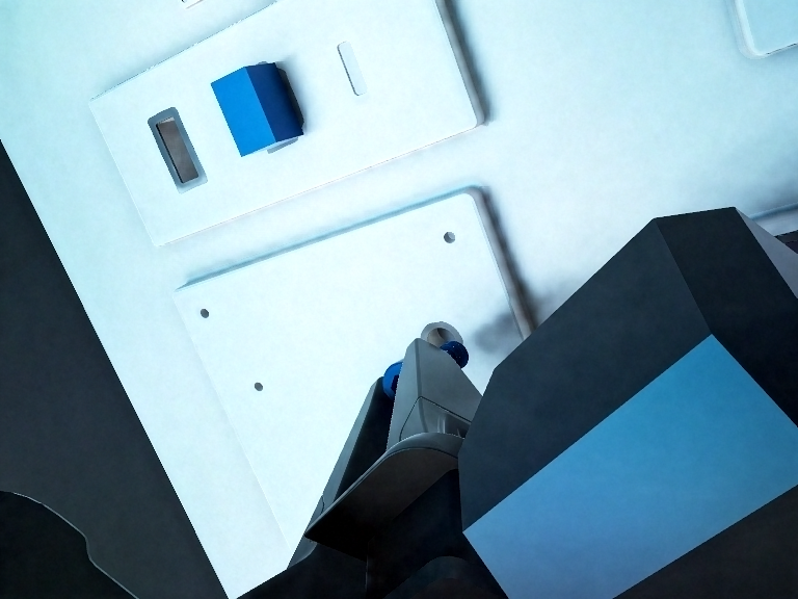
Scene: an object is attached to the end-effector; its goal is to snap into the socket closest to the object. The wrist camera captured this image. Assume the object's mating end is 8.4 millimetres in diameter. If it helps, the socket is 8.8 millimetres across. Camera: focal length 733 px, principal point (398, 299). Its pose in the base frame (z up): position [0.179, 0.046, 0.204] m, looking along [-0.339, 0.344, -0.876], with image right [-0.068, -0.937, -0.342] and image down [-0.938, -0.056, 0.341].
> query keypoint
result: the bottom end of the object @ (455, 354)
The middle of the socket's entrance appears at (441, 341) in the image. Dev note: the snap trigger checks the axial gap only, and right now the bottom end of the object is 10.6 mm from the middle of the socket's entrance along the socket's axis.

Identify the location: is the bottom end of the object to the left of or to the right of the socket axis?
right

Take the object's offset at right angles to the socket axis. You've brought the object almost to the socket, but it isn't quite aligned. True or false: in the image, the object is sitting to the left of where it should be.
False

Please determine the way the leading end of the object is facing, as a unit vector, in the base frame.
[-0.12, -0.19, -0.97]

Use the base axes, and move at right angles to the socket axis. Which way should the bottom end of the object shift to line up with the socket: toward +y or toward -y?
+y

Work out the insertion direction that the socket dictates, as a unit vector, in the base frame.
[0.00, 0.00, -1.00]

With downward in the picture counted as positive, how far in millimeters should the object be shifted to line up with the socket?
+1.7 mm

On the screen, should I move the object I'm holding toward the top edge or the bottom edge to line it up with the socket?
bottom
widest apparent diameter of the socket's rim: 30 px
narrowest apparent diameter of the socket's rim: 26 px
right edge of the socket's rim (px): (455, 343)
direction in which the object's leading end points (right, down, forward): [0.52, -0.21, 0.83]
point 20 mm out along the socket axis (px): (419, 370)
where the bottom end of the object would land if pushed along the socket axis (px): (465, 339)
